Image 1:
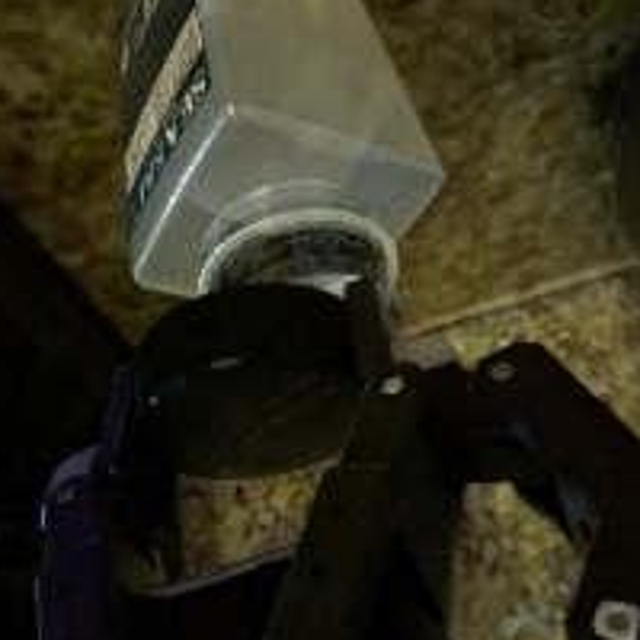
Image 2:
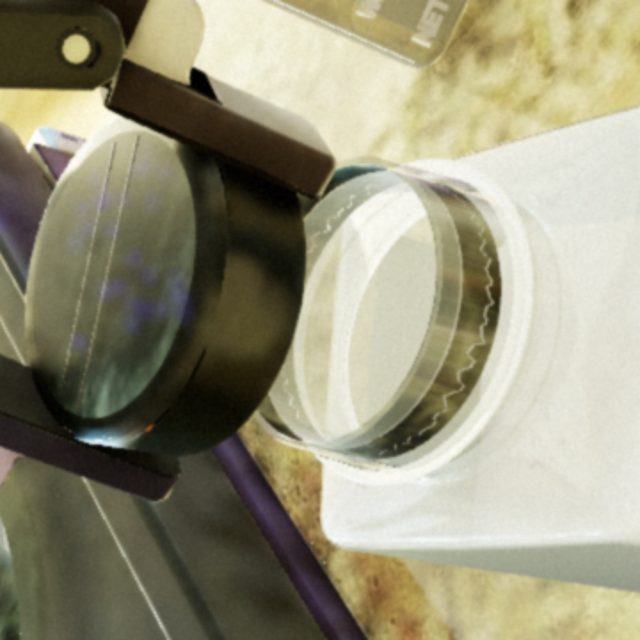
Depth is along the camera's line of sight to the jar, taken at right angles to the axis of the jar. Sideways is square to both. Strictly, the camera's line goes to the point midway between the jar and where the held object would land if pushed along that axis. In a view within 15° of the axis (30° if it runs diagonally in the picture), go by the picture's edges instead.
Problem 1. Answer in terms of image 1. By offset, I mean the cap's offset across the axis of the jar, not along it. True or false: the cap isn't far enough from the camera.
True
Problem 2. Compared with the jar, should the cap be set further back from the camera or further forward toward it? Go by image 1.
Further back
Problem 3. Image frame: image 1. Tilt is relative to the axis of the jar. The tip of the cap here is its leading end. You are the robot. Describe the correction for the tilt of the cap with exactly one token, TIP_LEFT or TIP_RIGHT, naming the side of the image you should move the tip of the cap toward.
TIP_LEFT
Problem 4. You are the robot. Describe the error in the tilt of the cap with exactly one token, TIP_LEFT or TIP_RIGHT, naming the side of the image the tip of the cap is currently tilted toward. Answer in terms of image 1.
TIP_RIGHT
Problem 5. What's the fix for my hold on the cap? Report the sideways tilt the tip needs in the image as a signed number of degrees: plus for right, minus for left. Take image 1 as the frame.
-1.6°
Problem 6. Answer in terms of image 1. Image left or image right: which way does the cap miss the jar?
Image left
